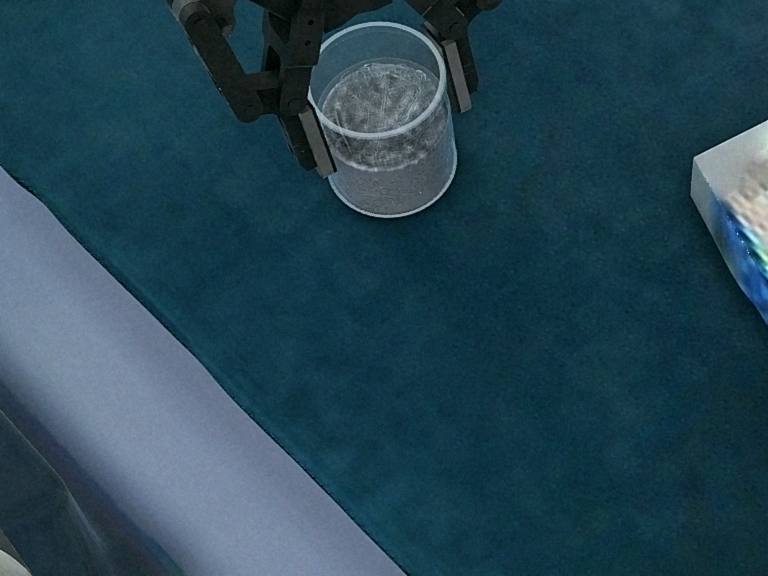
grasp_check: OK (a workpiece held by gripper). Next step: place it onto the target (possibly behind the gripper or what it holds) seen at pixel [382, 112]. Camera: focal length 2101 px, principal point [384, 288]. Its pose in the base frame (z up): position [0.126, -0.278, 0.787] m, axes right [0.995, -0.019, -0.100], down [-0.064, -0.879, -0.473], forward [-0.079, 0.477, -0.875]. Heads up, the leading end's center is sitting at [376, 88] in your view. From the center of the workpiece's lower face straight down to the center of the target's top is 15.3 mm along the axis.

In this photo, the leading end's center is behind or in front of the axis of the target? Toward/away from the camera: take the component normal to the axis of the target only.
behind
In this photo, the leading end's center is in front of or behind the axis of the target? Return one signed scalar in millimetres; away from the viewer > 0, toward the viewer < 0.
2.5
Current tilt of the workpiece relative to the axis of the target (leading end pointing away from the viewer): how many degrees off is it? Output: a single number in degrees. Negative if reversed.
-1
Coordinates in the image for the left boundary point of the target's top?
[315, 125]
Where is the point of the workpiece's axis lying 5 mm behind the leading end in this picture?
[375, 81]
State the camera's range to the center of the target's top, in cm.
89.8 cm
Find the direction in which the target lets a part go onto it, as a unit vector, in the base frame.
[0.00, 0.00, -1.00]
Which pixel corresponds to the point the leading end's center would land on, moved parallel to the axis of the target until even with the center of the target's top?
[380, 108]
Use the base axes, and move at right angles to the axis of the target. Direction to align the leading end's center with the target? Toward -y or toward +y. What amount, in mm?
-y, 2.4 mm
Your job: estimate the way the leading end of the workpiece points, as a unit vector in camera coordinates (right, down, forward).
[0.09, 0.49, 0.87]
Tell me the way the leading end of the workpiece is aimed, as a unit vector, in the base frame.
[-0.01, -0.02, -1.00]
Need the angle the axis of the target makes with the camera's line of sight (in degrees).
34°
